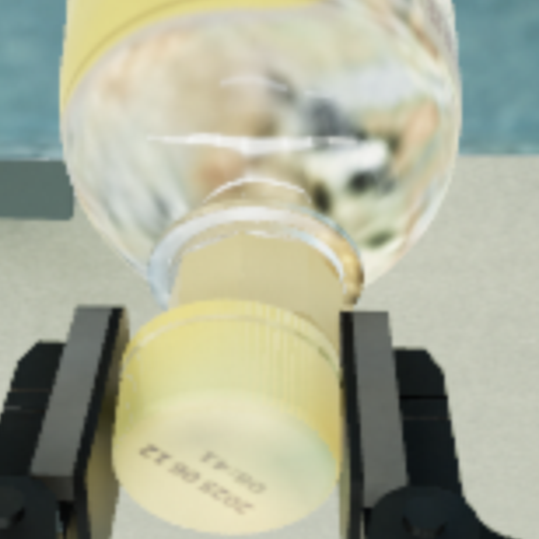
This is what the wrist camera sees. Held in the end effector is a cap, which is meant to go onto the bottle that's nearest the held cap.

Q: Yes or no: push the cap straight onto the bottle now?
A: No. Swing the cap's tail end 4 degrees away from the viewer, pivoting on its leading end. Shift the cap 2.9 mm to the right. Then push it straight on.
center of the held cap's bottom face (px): (231, 374)
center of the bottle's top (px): (253, 359)
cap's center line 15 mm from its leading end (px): (226, 462)
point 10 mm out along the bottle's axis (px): (251, 418)
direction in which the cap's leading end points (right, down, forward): [0.04, -0.67, 0.74]
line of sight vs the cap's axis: 49 degrees
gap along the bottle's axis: 2.5 mm
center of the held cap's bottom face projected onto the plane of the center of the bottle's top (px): (232, 360)
